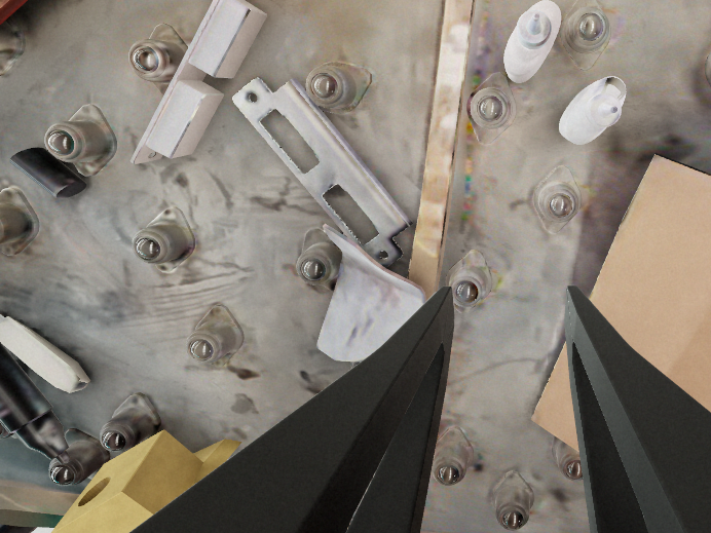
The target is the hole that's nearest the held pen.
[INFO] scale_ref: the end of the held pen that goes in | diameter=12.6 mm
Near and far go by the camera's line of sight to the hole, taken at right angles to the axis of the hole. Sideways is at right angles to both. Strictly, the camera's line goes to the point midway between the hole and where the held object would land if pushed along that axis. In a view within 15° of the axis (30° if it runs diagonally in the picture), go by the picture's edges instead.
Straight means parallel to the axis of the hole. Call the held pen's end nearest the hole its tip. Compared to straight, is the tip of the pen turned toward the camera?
Yes
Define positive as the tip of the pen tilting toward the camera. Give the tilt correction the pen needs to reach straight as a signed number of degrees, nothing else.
-12.9
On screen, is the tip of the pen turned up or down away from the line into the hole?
down
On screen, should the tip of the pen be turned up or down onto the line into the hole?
up
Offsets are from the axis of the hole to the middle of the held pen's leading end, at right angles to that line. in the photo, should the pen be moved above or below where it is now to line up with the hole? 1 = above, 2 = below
2
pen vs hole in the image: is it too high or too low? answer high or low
high
